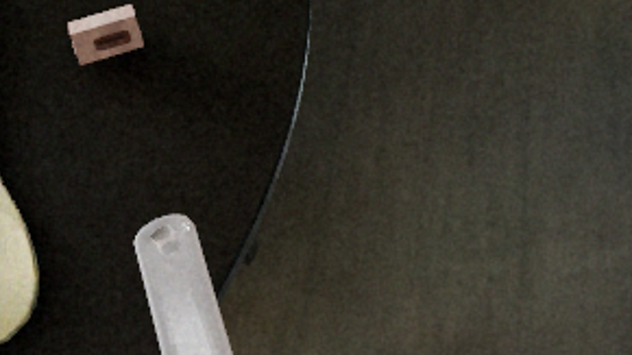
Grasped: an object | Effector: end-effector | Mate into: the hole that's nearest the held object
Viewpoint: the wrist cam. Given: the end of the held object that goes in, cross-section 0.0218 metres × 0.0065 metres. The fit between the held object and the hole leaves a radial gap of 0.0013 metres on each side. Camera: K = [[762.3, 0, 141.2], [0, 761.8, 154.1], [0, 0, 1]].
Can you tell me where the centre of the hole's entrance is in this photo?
(112, 40)
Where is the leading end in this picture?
(160, 222)
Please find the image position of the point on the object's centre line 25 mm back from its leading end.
(172, 261)
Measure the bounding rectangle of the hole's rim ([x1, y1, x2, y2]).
[93, 30, 131, 51]
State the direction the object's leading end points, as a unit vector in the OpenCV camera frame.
[-0.12, -0.43, 0.90]
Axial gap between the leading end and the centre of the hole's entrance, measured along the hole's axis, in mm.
Can't tell exactly at this size: probably 197 to 247 mm. A closer look would help.
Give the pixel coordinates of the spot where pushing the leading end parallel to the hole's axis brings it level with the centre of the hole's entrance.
(111, 40)
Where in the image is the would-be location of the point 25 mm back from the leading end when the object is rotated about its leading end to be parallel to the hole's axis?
(171, 260)
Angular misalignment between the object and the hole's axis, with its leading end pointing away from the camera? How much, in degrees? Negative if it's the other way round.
-1
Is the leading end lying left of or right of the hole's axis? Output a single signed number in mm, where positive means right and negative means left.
-1
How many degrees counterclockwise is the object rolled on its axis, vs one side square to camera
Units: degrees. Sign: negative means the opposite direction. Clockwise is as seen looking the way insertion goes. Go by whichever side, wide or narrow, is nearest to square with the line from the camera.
8
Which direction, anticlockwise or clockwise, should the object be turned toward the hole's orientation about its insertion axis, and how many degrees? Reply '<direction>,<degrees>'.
clockwise,8
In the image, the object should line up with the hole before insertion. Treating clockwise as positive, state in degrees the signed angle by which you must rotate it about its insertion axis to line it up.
+8°
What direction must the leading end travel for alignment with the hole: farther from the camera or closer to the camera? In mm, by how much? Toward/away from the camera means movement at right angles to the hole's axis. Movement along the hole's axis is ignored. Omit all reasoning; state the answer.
0 mm
